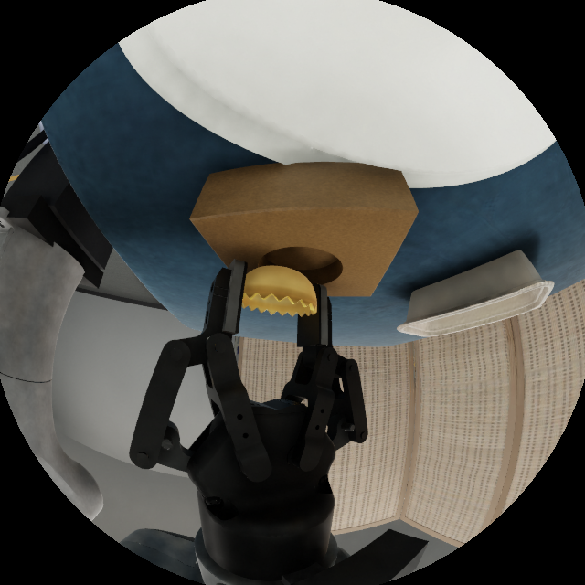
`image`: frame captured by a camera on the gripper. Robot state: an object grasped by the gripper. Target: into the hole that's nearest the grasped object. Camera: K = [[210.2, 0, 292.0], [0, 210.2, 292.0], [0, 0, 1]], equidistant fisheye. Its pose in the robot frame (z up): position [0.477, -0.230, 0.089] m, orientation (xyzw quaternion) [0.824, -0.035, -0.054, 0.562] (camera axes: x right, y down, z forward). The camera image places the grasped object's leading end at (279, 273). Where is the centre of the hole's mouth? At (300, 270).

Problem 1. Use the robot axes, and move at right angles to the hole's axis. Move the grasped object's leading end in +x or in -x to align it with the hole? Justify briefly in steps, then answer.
Move right ≈ 12.0 mm, along [0.99, -0.16, 0.00]
Move away from the camera ≈ -1.4 mm, along [-0.16, -0.99, 0.00]
x: 12.0 × 0.99 + -1.4 × -0.16 = 12.1 mm
=> +x
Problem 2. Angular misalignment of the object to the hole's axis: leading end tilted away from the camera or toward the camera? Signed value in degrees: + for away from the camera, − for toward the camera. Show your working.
If it were straight, the object would be seen about 64° from end-on
It's seen about 70° from end-on
Its back end leans 70 - 64 = 6° away from the camera, so its leading end points toward the camera
=> -6
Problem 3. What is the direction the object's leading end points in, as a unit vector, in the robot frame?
[0.08, 0.10, -0.99]
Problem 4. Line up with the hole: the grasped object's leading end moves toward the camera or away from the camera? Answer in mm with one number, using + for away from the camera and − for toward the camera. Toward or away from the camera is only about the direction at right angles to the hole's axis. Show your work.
Leading end at (279, 273), hole at (300, 270)
Gap along the axis ≈ 2.1 mm
Pushed straight in, it lands at (279, 269)
Its miss has a component of 1.1 px away from the camera
Scale that way ≈ 0.78 px/mm
Offset = 1.1 / 0.78 = 1.4 mm
=> -1.4
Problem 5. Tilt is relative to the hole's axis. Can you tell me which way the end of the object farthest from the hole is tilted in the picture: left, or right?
Left
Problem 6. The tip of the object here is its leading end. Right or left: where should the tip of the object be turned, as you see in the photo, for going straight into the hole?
left
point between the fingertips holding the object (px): (276, 285)
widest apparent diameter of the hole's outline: 85 px
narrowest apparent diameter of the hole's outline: 40 px
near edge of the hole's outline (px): (304, 246)
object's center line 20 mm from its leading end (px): (274, 306)
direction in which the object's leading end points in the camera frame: [0.11, -0.96, 0.26]
